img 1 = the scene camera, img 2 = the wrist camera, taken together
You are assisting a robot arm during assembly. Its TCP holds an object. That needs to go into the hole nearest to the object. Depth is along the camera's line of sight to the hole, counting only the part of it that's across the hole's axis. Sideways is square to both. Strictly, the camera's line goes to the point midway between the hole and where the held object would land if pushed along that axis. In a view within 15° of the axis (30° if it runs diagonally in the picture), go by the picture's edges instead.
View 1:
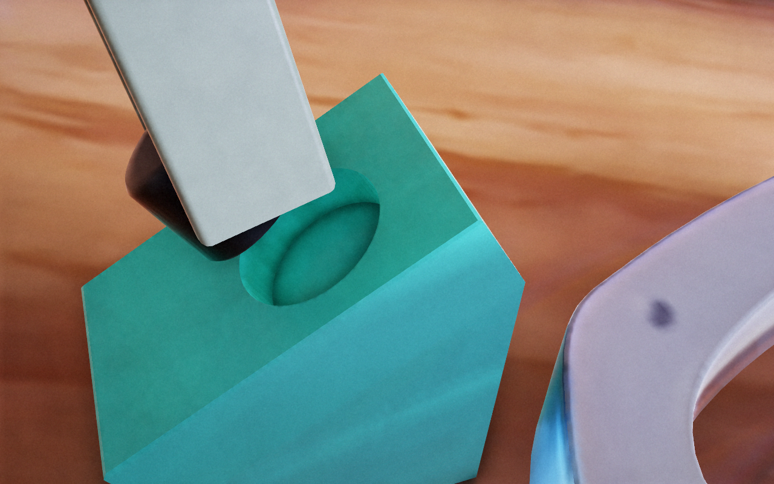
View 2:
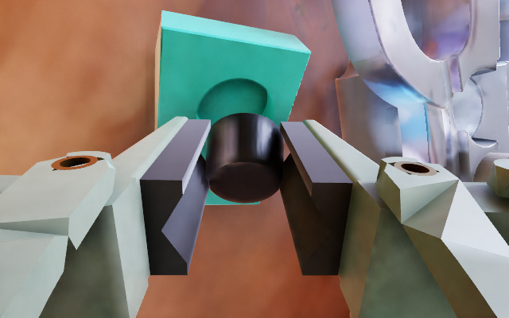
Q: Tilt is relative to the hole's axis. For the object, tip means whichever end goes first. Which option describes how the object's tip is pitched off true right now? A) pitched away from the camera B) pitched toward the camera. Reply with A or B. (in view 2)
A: B

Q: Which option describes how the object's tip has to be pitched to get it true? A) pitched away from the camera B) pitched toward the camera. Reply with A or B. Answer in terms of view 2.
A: A

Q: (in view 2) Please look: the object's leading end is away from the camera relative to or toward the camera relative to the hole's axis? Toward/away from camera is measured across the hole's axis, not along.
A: Away

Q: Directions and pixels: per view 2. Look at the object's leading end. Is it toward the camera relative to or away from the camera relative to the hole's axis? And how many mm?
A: 2.1 mm away

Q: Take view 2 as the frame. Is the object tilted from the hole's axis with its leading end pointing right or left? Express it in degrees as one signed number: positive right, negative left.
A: 13.6
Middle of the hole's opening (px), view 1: x=307, y=234
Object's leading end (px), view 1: x=254, y=194
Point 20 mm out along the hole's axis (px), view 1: x=247, y=171
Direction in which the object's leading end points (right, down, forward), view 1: [0.67, 0.52, 0.53]
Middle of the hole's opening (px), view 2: x=236, y=115
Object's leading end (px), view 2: x=245, y=141
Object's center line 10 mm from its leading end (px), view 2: x=244, y=162
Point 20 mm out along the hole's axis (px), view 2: x=246, y=144
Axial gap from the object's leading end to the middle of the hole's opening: 15.6 mm
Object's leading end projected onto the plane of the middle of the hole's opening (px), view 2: x=237, y=119
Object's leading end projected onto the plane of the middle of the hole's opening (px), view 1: x=300, y=242
